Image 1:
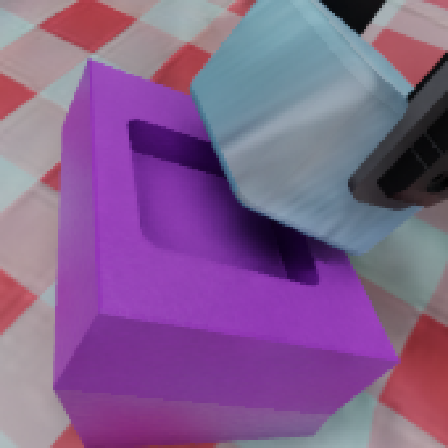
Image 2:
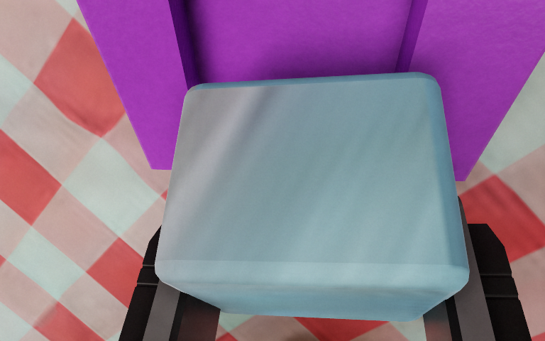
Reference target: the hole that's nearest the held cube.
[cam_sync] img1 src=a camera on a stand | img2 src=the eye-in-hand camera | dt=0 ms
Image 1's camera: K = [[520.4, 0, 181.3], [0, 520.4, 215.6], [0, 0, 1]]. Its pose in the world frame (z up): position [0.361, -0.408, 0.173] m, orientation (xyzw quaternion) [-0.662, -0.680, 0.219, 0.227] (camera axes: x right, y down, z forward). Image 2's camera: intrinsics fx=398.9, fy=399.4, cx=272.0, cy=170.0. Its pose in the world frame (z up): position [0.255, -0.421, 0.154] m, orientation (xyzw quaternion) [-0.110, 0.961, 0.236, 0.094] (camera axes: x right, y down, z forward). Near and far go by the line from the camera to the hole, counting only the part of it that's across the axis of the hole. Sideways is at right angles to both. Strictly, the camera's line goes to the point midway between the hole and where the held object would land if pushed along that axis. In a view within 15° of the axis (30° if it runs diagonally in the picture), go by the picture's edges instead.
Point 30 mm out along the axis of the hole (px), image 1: x=282, y=111
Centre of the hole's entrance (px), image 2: x=292, y=76
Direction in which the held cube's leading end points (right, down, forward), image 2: [0.05, -0.90, 0.43]
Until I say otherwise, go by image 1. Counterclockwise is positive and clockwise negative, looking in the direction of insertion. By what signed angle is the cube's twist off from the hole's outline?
+6.3°
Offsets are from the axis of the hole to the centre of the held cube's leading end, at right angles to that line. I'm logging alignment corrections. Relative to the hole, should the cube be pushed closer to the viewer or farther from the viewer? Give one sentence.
It should be pushed closer to the viewer.
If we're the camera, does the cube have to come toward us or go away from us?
toward us
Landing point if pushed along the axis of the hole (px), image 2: x=312, y=114
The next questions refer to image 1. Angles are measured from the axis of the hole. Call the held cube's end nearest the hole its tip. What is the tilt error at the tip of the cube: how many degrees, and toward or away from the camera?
6.9° toward the camera
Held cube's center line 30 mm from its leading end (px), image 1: x=352, y=94
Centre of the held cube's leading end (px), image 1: x=273, y=172
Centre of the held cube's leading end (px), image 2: x=311, y=140
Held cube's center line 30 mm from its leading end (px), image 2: x=310, y=258
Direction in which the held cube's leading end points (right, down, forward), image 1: [-0.60, 0.64, 0.48]
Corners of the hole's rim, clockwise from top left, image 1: x=126, y=113, x=276, y=163, x=332, y=290, x=143, y=248
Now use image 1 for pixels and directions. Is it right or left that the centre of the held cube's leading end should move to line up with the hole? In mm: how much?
Left, 7 mm
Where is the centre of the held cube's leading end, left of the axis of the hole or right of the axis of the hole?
Right
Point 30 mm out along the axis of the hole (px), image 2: x=287, y=176
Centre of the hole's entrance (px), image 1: x=223, y=197
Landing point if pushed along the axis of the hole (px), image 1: x=256, y=195
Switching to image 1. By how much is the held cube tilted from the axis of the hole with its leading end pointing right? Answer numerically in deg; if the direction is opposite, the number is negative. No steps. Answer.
-9.0
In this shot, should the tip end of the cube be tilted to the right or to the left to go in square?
It should be tilted to the right.
